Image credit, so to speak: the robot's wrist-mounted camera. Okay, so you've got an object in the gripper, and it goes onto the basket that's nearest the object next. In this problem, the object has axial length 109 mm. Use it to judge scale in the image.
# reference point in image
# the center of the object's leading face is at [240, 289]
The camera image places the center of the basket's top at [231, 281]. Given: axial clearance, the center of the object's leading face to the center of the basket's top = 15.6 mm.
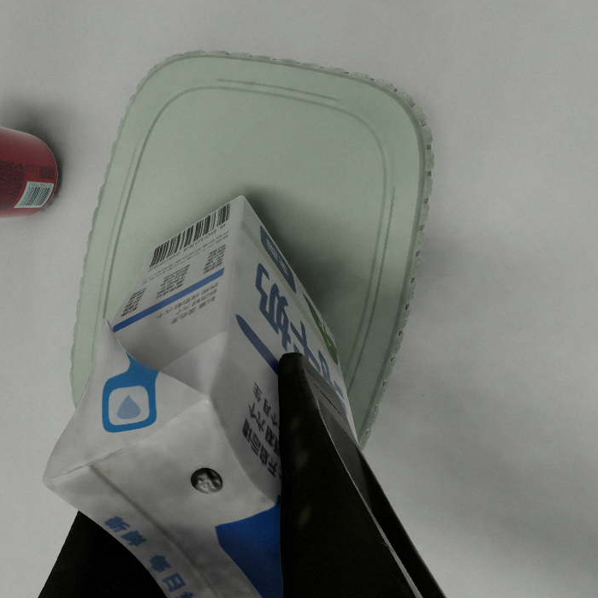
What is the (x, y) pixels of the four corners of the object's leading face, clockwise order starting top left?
[147, 249], [242, 193], [334, 329], [237, 373]
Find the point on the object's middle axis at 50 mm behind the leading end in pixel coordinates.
[231, 374]
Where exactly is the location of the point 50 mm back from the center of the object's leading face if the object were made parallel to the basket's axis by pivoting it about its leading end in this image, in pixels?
[218, 318]
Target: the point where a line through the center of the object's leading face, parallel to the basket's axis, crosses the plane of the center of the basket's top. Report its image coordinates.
[244, 283]
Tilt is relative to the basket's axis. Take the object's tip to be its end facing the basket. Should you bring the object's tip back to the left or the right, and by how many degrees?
The right, 3.6°
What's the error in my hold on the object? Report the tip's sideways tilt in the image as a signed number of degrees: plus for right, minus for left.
-3.6°
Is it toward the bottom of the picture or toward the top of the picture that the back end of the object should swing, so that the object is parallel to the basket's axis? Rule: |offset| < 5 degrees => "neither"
up
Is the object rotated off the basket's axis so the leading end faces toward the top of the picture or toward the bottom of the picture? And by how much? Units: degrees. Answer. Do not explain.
up, 19.3 degrees
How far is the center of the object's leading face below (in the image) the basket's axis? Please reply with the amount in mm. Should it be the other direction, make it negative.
0.6
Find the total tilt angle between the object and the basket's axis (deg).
19.6 degrees
